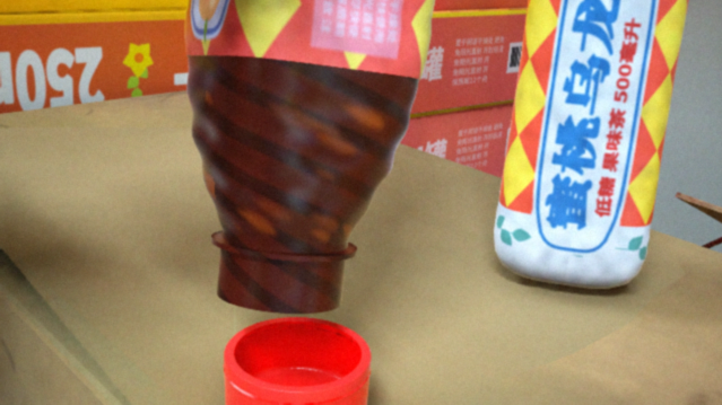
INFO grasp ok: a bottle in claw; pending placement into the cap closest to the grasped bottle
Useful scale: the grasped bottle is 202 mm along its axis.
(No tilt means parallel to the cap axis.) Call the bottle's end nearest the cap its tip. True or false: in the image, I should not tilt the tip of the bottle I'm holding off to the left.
True

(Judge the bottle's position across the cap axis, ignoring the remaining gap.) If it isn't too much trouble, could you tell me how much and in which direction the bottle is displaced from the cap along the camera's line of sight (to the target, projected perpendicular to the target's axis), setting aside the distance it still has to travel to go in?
6 mm away from the camera

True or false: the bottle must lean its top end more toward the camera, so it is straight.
True

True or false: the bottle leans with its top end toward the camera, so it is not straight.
False

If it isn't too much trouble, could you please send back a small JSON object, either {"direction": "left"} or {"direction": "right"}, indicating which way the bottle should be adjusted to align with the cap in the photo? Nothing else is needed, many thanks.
{"direction": "right"}
